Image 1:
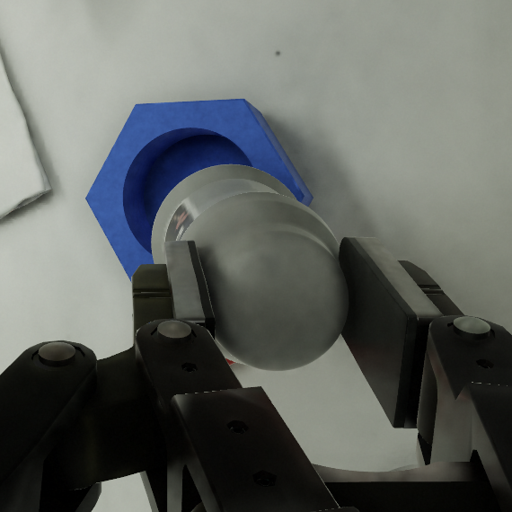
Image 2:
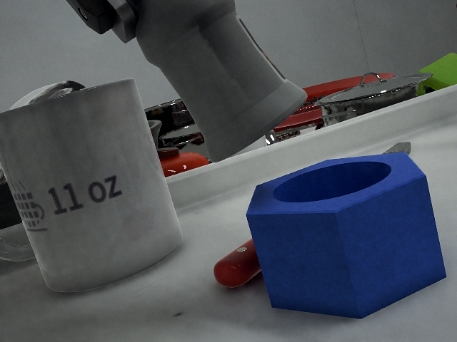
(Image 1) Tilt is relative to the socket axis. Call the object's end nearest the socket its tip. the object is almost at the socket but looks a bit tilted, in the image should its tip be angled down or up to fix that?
its tip should be angled down.

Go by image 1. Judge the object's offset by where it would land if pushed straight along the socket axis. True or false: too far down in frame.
True

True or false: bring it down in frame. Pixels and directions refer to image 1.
False

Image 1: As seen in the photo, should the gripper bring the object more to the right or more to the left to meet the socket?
It should bring it more to the left.

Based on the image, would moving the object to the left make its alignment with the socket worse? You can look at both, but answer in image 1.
No

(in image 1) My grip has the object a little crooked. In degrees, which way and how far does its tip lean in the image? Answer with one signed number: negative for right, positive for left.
17.9°

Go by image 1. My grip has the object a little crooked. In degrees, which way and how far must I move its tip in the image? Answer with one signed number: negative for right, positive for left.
-17.9°
